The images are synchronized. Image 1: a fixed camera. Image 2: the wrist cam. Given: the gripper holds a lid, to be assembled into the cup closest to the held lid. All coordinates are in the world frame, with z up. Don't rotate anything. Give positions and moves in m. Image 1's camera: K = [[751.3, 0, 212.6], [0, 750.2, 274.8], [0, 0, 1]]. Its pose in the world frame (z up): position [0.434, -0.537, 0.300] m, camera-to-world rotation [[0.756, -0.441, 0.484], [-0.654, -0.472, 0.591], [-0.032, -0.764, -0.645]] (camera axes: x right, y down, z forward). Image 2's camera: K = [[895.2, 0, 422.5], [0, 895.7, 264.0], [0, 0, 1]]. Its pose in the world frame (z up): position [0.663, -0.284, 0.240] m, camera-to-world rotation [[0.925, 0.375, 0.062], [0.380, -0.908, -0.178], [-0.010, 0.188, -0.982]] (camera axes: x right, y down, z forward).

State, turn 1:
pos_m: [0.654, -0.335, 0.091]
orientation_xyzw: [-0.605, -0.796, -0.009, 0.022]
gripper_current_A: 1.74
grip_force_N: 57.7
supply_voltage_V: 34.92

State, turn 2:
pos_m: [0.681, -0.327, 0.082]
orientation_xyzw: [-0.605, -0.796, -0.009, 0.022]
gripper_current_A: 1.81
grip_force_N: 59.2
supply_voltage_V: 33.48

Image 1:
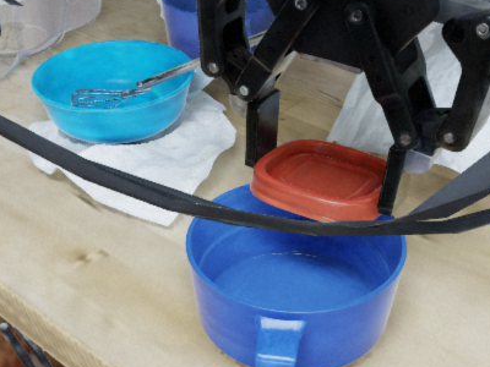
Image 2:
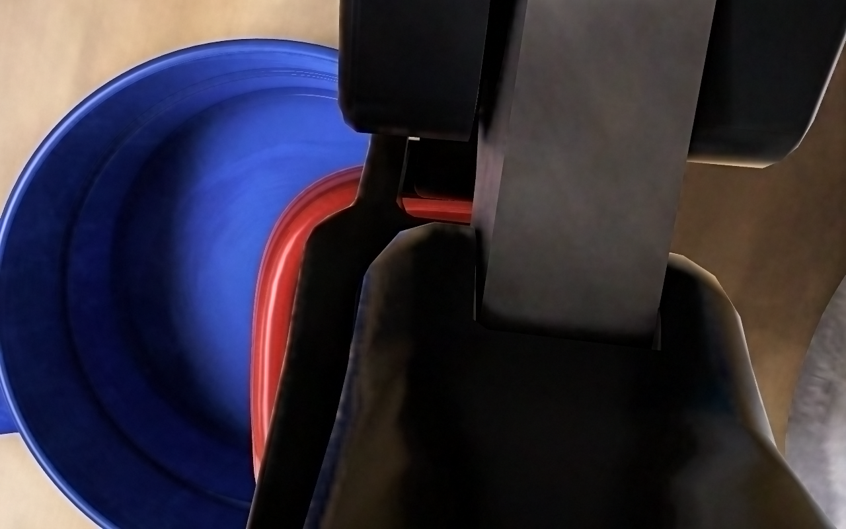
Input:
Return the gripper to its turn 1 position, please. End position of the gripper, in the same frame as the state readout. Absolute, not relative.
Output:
[0.654, -0.335, 0.091]

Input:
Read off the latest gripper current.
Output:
1.81 A
